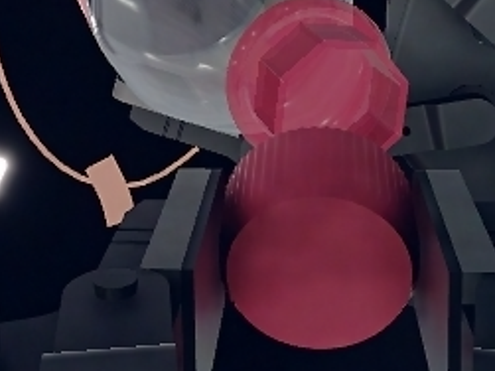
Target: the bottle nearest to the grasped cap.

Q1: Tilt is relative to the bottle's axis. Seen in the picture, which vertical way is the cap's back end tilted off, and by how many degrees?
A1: Down, 12°
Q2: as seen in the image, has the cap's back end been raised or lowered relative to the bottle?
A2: it's been lowered.
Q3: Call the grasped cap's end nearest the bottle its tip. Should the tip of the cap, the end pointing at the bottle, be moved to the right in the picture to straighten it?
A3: No
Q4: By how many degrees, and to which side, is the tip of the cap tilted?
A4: 19° to the right
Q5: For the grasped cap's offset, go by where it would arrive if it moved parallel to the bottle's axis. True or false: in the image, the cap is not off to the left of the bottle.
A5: False
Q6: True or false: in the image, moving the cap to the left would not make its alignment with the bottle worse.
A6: False
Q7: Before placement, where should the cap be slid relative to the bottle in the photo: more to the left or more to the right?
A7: It should be slid more to the right.
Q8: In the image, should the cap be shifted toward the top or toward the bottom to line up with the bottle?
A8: Toward the top
